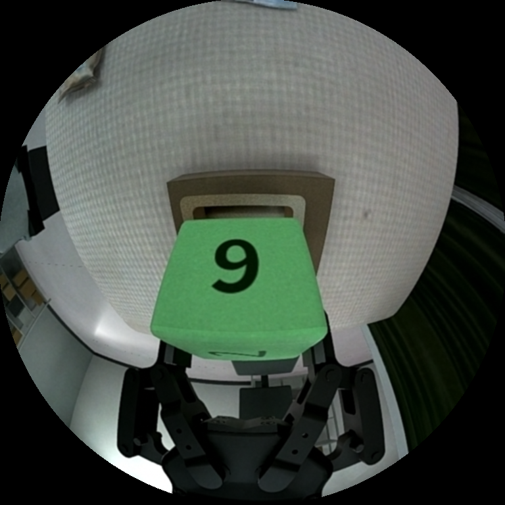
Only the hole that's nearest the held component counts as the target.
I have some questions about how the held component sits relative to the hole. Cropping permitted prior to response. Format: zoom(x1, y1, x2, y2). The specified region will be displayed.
zoom(110, 150, 370, 410)
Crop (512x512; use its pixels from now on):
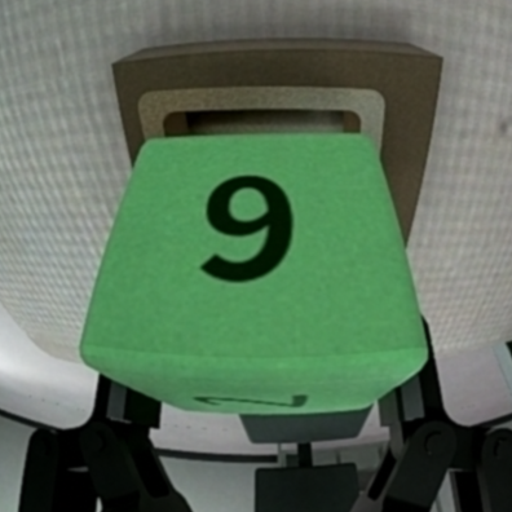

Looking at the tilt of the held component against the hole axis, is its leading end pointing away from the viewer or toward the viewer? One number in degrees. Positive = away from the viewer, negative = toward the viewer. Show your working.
Leading end at (264, 204)
50 mm back along its center line: (262, 334)
If it were straight, that would be at (261, 310)
The difference has a component of 28.4 px away from the viewer
At about 2.1 px/mm, that's 28.4 / 2.1 = 13.5 mm
Its rear end leans asin(13.5 / 50) = 16° that way, so its leading end points toward the viewer
=> -16

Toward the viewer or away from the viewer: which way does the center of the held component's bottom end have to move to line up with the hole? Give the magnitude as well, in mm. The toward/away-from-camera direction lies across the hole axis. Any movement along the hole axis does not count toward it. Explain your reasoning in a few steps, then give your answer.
Leading end at (264, 204), hole at (265, 193)
Gap along the axis ≈ 16.5 mm
Pushed straight in, it lands at (265, 182)
Its miss has a component of 11.2 px toward the viewer
Scale that way ≈ 2.05 px/mm
Offset = 11.2 / 2.05 = 5.5 mm
=> away, 5.5 mm
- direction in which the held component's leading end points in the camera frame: [-0.02, -0.76, 0.65]
